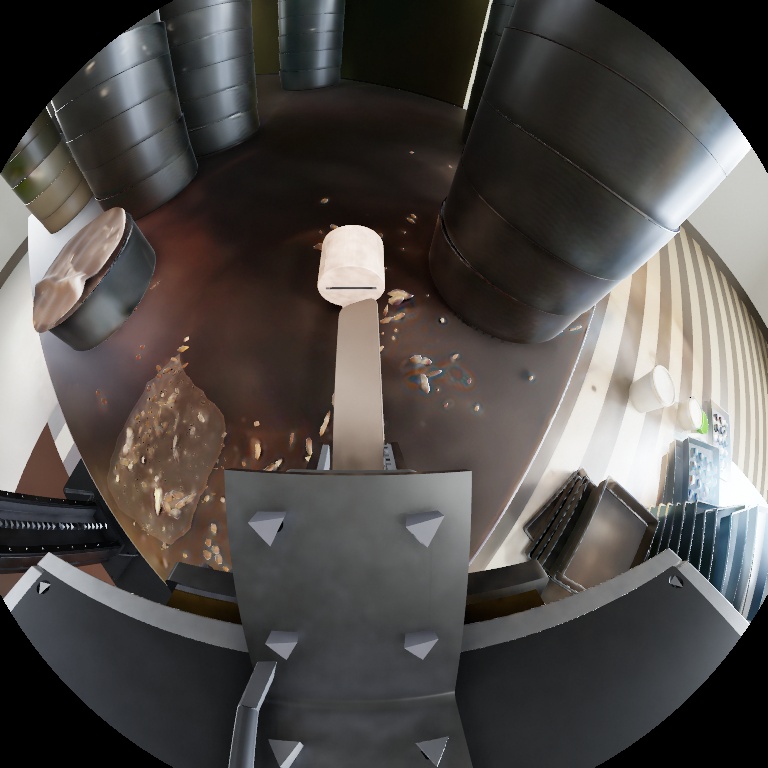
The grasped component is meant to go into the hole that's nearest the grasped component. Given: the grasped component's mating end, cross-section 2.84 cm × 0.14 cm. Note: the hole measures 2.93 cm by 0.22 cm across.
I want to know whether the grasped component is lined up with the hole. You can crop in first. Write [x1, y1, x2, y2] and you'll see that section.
[240, 250, 480, 490]
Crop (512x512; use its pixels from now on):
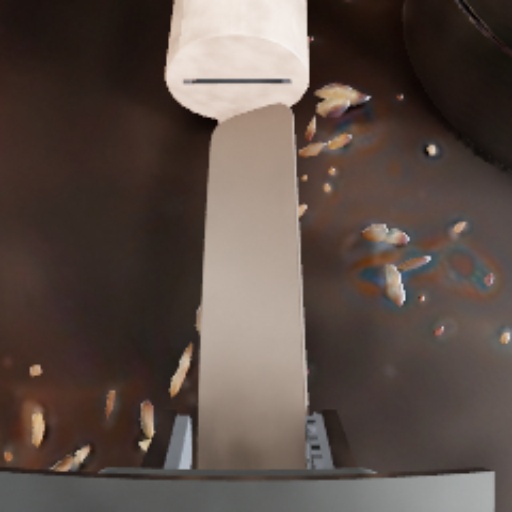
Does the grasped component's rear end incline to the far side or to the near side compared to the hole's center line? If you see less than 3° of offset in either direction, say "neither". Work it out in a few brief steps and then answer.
Leading end at (251, 111)
50 mm back along its center line: (249, 248)
If it were straight, that would be at (249, 257)
The difference has a component of 8.3 px to the near side
At about 1.4 px/mm, that's 8.3 / 1.4 = 5.9 mm
Its rear end leans asin(5.9 / 50) = 7° that way, so its leading end points to the far side
Answer: near side
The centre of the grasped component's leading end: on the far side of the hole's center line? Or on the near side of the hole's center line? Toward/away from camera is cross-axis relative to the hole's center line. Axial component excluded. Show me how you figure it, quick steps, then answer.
Leading end at (251, 111), hole at (236, 81)
Gap along the axis ≈ 10.0 mm
Pushed straight in, it lands at (251, 86)
Its miss has a component of 4.9 px to the far side
Scale that way ≈ 1.88 px/mm
Offset = 4.9 / 1.88 = 2.6 mm
Answer: far side
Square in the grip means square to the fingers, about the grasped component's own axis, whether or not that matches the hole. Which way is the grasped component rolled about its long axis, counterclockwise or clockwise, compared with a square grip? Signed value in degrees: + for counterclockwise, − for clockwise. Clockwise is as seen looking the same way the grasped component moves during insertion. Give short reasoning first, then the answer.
Across its leading end, its midline runs from (220, 121) to (283, 101)
Square in the fingers, that would run from (216, 111) to (286, 111)
So it's rolled about 26° counterclockwise
Answer: 26
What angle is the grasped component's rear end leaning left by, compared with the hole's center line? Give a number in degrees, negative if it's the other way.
0
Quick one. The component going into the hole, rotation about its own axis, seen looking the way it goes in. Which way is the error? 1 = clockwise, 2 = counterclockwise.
2
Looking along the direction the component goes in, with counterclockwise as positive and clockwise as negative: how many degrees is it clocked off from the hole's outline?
26°
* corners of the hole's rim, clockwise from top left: (191, 79), (282, 79), (282, 83), (191, 83)
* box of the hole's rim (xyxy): [191, 79, 282, 83]
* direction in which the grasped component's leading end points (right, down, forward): [-0.04, -0.89, 0.45]
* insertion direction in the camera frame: [-0.03, -0.94, 0.34]
